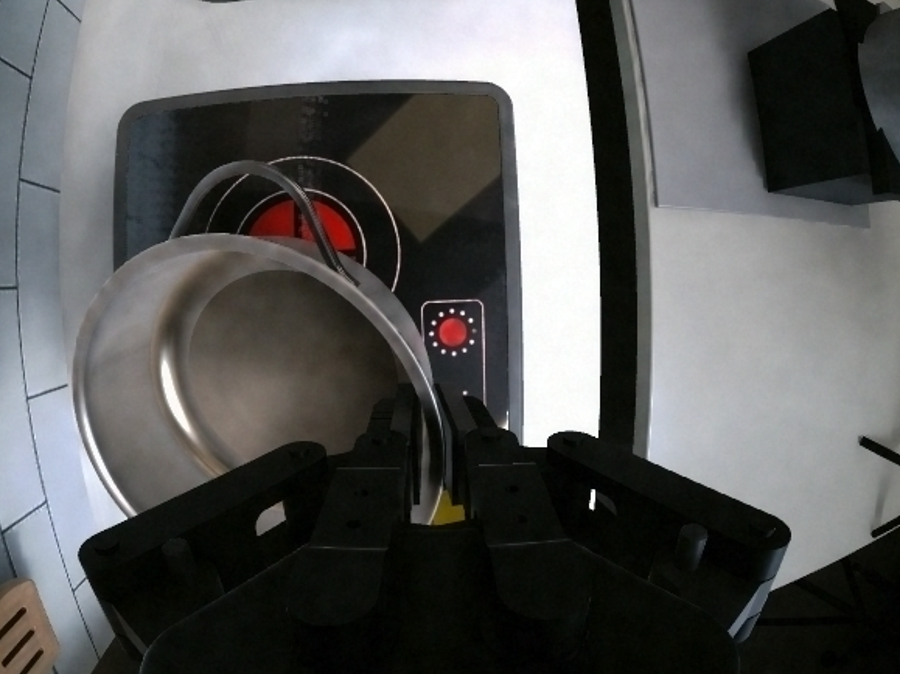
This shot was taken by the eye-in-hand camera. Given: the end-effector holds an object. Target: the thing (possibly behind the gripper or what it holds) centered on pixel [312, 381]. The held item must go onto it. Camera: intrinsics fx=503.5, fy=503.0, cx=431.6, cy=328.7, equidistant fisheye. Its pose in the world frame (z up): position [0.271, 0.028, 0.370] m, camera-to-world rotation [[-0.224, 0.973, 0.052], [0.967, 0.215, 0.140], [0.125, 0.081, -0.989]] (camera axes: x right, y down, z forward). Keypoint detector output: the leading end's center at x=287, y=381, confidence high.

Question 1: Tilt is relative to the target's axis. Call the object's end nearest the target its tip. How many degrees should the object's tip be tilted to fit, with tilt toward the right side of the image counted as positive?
-10°
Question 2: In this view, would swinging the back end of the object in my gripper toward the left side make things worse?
Yes
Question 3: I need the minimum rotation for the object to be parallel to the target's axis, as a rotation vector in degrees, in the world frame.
[-7, -14, 0]
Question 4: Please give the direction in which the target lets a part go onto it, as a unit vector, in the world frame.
[0.00, 0.00, -1.00]
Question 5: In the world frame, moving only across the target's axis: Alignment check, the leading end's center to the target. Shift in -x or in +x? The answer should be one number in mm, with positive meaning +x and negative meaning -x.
6
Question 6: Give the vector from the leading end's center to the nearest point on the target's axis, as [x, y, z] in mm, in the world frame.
[5.6, 6.8, 0.0]
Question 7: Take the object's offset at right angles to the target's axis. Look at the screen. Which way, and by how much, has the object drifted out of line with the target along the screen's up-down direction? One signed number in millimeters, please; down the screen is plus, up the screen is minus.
-7 mm
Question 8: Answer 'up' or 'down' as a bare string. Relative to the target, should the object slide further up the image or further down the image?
down
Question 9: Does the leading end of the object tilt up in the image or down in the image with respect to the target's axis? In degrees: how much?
up, 12°
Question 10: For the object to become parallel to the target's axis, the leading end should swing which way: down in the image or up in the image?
down
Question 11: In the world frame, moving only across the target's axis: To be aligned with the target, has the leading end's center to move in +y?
yes
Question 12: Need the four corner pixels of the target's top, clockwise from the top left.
x=128, y=116, x=497, y=95, x=506, y=605, x=180, y=616
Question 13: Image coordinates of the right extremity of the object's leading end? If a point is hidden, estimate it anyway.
x=418, y=388
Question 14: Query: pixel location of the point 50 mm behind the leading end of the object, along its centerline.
x=235, y=445
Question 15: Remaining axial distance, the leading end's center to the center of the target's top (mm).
Unclear when looking along the axis: about 30 to 54 mm. A side view would settle it.
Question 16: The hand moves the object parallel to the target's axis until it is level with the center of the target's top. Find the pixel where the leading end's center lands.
x=300, y=365
